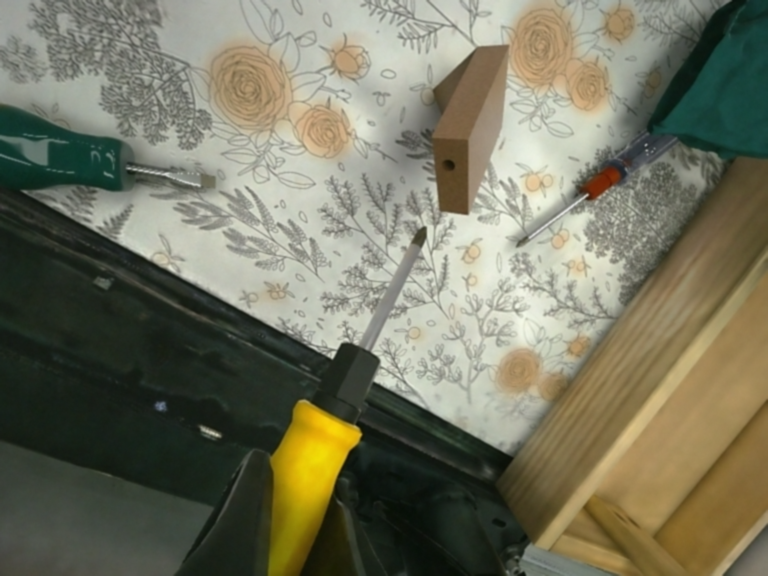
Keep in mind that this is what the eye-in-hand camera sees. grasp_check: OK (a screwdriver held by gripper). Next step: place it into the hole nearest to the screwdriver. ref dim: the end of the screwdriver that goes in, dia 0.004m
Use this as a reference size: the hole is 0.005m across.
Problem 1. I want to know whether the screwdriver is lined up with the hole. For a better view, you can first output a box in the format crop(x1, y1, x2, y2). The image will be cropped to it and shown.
crop(320, 120, 520, 320)
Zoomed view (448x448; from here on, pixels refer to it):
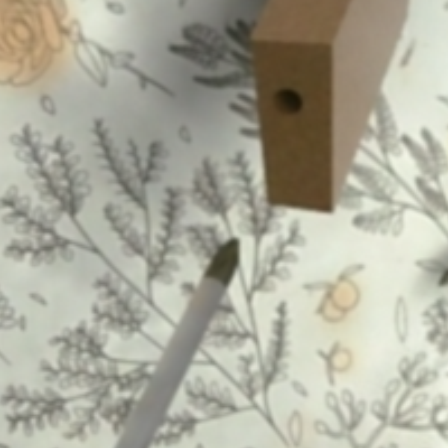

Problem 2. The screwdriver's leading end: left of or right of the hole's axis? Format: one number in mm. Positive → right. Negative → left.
2

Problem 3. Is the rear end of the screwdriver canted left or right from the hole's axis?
left

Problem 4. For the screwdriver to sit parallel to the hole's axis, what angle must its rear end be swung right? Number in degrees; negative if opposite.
2

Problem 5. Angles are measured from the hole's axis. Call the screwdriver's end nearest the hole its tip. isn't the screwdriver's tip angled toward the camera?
yes

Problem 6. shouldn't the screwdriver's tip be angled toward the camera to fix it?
no

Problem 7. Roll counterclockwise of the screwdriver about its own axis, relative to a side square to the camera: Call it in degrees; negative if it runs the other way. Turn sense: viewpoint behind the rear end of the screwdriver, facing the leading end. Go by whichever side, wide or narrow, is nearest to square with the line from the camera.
24
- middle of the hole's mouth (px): (287, 101)
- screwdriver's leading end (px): (236, 239)
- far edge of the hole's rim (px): (282, 113)
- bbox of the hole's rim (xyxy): [272, 88, 302, 114]
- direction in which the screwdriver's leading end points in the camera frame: [0.43, -0.83, 0.37]

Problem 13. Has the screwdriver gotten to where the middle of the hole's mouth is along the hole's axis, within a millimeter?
no
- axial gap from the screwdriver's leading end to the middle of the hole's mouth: 29 mm
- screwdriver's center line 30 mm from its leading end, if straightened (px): (159, 412)
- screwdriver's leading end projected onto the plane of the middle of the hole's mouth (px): (295, 106)
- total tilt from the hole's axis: 4 deg
